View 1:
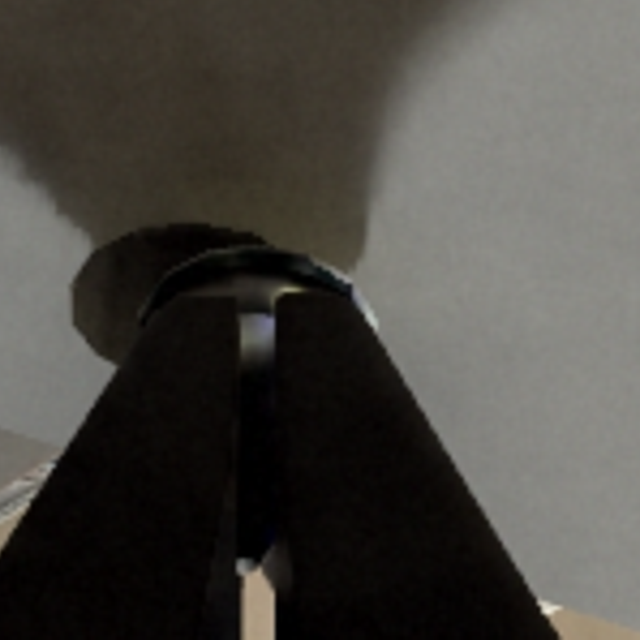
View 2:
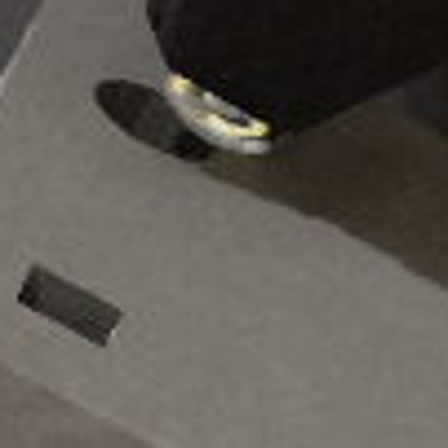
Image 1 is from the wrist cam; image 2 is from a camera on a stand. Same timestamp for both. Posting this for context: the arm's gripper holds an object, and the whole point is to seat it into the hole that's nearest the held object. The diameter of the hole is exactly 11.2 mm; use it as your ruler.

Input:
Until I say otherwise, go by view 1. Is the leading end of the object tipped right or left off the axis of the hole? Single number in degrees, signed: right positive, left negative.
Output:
0
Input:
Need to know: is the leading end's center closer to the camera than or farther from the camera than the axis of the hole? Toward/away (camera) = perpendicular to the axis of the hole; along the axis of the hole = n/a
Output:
Closer
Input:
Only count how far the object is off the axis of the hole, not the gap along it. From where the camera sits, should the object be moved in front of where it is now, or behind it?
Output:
behind
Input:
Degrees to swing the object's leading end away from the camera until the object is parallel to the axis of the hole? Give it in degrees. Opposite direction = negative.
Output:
0
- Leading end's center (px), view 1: [258, 305]
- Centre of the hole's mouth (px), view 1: [194, 307]
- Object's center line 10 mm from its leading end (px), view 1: [248, 505]
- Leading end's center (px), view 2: [213, 126]
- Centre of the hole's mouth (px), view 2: [156, 120]
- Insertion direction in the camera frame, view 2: [-0.47, 0.79, 0.39]
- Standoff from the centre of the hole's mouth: 2 mm
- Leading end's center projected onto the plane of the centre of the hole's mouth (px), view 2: [199, 150]
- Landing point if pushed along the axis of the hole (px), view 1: [260, 261]
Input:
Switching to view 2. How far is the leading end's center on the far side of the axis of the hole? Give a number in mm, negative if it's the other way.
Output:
-1
